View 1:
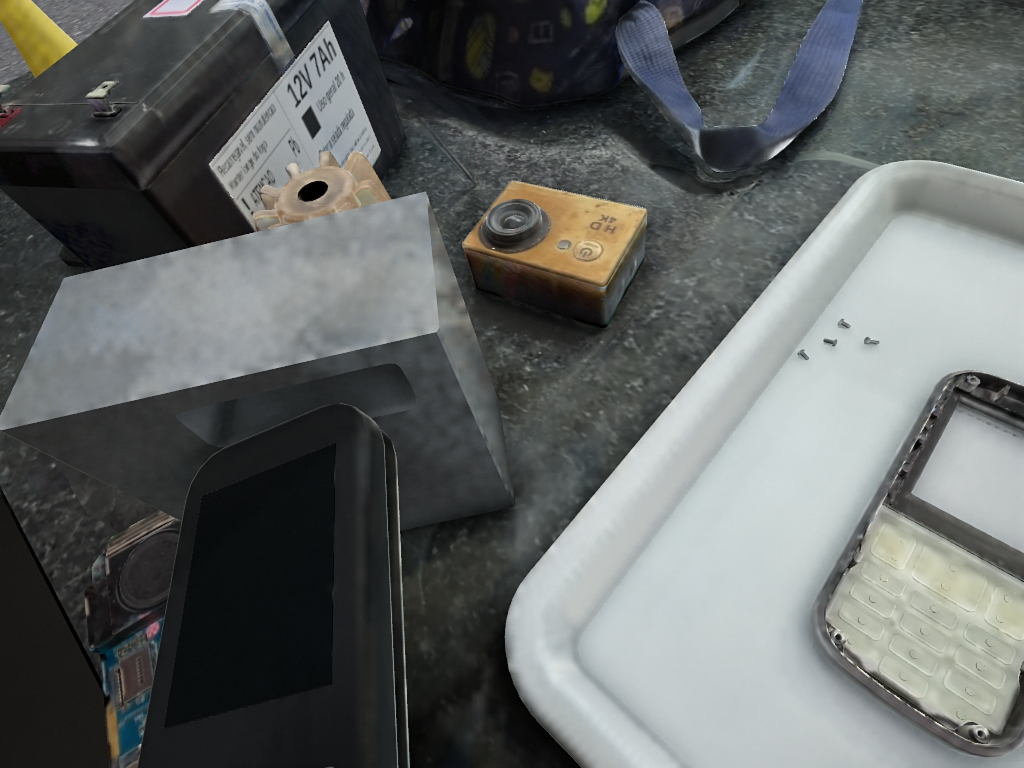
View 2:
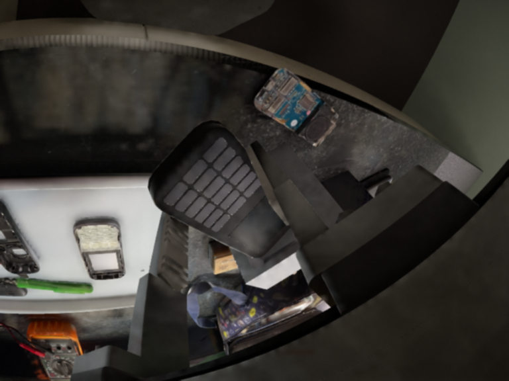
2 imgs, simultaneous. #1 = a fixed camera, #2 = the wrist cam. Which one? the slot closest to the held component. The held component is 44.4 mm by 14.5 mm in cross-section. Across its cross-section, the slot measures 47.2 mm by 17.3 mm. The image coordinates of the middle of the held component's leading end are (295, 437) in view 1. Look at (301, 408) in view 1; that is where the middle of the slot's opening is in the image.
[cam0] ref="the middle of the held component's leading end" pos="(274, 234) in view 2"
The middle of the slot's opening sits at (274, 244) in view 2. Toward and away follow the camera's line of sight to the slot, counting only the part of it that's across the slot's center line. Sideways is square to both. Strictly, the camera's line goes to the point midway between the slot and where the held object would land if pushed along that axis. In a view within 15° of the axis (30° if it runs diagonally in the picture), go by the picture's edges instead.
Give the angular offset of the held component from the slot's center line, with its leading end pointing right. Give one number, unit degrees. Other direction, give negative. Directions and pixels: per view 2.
1
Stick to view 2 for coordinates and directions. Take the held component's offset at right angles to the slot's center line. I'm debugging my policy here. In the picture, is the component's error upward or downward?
Upward
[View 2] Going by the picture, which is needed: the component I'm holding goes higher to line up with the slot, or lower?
lower
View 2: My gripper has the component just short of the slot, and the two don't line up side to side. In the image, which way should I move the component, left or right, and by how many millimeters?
Left, 1.0 mm
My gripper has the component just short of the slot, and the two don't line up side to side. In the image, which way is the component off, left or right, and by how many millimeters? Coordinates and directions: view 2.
Right, 1.0 mm
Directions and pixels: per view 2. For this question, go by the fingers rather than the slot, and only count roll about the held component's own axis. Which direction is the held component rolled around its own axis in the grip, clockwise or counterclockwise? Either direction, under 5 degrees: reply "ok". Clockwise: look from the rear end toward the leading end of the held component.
counterclockwise
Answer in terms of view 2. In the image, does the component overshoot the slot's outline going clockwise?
No.
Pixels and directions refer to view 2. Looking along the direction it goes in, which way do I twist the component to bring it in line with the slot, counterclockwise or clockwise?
Twist it 13° clockwise.
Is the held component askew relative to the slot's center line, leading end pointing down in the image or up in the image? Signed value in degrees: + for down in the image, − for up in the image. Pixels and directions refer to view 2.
0
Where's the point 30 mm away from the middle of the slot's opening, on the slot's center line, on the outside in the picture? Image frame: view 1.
(288, 552)
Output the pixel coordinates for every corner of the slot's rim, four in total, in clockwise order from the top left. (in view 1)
(166, 412), (397, 361), (423, 406), (219, 451)
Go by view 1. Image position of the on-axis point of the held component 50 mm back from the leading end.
(275, 705)
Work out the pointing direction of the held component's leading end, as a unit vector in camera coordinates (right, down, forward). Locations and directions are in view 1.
[-0.17, -0.81, 0.56]
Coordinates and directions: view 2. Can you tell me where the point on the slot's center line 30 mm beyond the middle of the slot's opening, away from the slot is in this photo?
(257, 231)
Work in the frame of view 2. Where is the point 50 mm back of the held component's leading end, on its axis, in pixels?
(241, 207)
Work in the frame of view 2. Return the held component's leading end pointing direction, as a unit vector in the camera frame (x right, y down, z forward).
[0.43, 0.44, 0.79]
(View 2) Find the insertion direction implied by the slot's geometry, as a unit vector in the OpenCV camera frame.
[0.42, 0.45, 0.79]
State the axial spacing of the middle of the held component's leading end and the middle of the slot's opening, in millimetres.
2.7 mm
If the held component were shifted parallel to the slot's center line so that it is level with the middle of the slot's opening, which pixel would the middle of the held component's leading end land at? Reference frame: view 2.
(275, 235)
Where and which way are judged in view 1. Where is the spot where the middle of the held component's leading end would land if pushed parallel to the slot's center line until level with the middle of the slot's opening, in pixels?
(296, 426)
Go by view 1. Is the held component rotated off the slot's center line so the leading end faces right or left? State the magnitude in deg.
left, 1 degree
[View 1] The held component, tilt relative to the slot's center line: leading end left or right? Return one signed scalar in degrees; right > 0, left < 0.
-1
